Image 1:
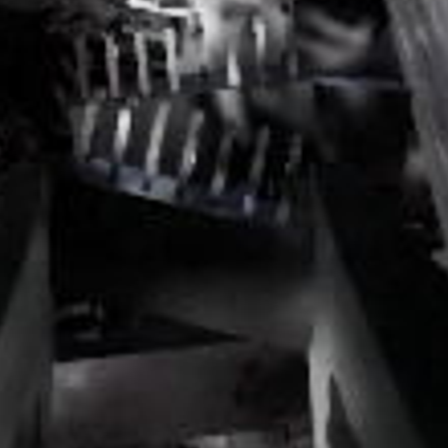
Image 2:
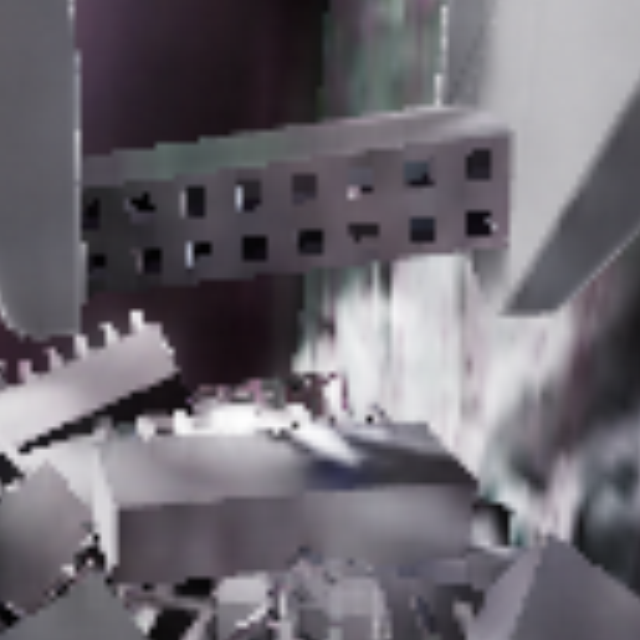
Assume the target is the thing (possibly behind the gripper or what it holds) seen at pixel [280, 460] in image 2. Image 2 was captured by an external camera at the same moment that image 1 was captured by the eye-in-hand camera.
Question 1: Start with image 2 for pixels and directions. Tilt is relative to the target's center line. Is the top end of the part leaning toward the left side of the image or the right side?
Left side
